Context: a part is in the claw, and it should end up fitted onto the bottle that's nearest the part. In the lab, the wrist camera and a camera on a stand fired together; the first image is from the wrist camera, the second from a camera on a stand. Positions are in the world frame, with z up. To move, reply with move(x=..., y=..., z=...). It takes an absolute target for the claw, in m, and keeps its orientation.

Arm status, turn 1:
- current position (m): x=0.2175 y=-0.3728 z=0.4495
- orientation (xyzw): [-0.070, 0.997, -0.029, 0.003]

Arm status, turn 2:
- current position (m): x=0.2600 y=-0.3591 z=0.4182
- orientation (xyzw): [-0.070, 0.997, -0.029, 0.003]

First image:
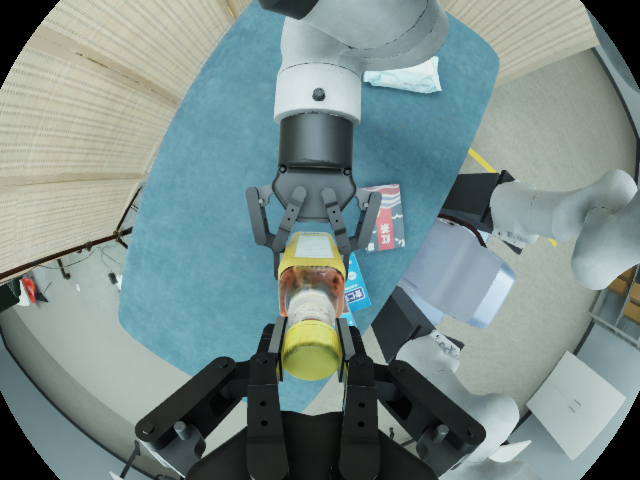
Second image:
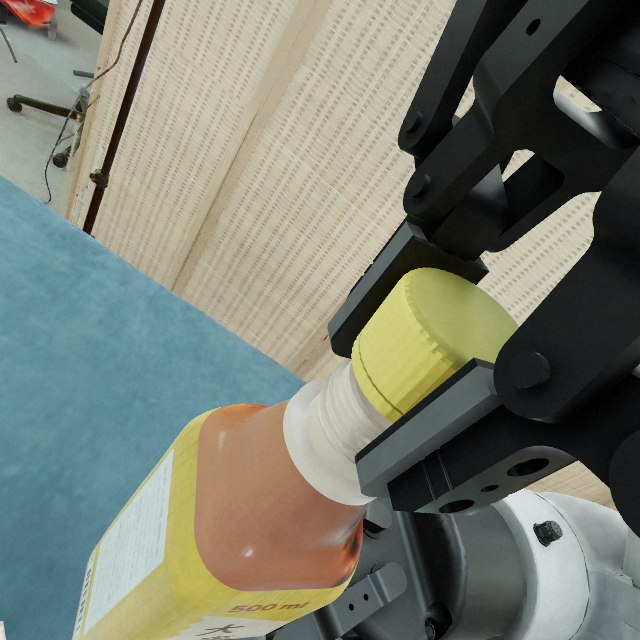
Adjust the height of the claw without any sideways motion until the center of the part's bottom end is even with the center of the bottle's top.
move(x=0.2600, y=-0.3591, z=0.4117)
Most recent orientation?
[-0.070, 0.997, -0.029, 0.003]
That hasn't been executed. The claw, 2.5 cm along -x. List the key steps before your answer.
Now at x=0.2600 y=-0.3591 z=0.4182
Move by x=-0.0250 y=0.0000 z=0.0000
x: 0.2600 - 0.0250 = 0.2350
y: -0.3591 + 0.0000 = -0.3591
z: 0.4182 + 0.0000 = 0.4182
Answer: move(x=0.2350, y=-0.3591, z=0.4182)
